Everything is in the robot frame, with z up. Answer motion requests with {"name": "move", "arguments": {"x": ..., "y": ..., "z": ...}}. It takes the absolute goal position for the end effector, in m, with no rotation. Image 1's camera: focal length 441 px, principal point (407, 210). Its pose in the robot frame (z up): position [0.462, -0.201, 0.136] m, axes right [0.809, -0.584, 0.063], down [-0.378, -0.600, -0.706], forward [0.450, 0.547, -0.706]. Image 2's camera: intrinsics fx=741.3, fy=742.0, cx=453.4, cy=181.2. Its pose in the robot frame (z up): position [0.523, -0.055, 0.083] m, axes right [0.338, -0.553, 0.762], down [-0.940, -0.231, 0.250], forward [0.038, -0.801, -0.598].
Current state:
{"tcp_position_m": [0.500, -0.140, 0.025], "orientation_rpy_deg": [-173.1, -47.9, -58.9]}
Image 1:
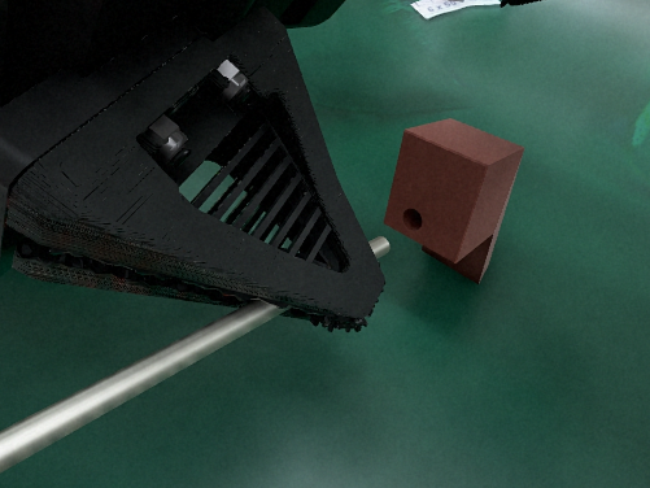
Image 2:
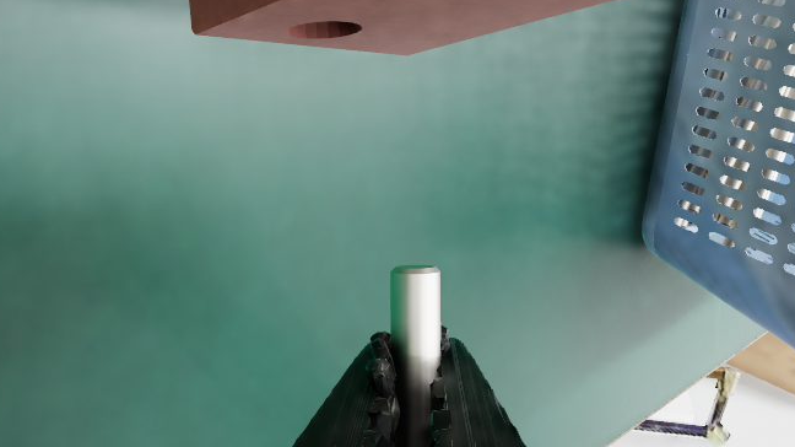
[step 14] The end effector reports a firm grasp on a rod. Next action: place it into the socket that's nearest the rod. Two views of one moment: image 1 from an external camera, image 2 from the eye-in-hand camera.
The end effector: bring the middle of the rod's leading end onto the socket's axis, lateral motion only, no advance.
{"name": "move", "arguments": {"x": 0.497, "y": -0.134, "z": 0.021}}
